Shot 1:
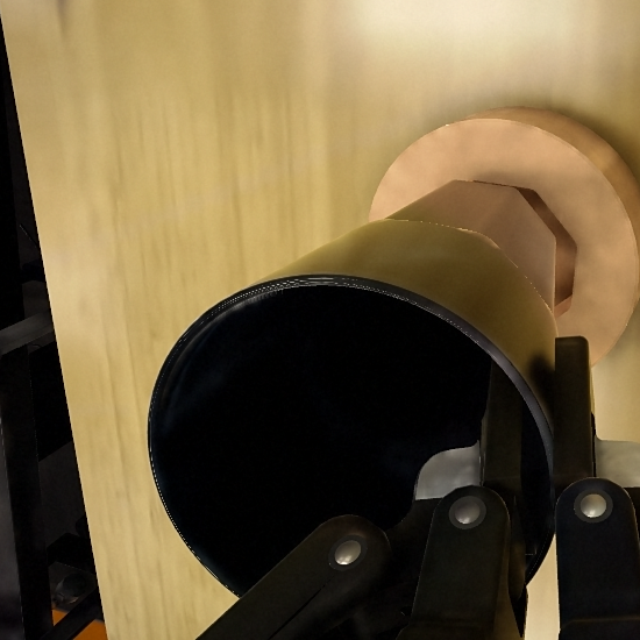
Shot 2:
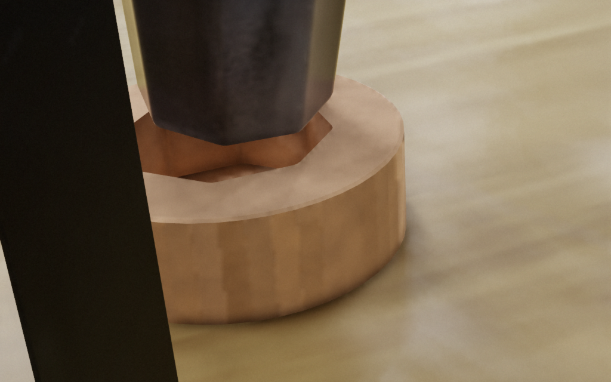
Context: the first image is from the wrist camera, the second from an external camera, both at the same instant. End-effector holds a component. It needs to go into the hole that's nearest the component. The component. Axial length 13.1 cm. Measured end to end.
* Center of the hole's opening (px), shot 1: [495, 262]
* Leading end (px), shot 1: [478, 255]
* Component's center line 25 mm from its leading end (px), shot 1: [463, 280]
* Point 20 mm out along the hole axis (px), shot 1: [475, 282]
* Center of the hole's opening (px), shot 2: [224, 131]
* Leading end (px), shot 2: [235, 93]
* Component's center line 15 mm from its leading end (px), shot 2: [233, 45]
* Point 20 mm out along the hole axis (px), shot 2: [216, 63]
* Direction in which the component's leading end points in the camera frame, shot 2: [-0.01, 0.80, 0.60]
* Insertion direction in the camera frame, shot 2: [0.06, 0.88, 0.47]
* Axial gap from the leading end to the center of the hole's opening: 9.2 mm
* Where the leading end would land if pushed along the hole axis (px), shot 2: [238, 123]
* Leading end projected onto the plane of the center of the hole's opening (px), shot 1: [487, 247]
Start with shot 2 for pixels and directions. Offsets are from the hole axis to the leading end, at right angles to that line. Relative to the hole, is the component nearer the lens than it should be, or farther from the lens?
Farther
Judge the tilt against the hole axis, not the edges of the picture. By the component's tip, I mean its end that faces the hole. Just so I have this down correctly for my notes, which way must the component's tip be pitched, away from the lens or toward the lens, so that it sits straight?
Toward
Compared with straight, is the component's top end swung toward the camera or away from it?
The top end is swung toward the camera.
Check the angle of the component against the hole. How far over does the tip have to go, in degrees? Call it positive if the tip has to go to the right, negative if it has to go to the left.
+3°
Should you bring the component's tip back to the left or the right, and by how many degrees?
The right, 3°
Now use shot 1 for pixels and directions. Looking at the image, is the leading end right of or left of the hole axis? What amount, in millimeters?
2.9 mm left
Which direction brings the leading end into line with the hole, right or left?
Right
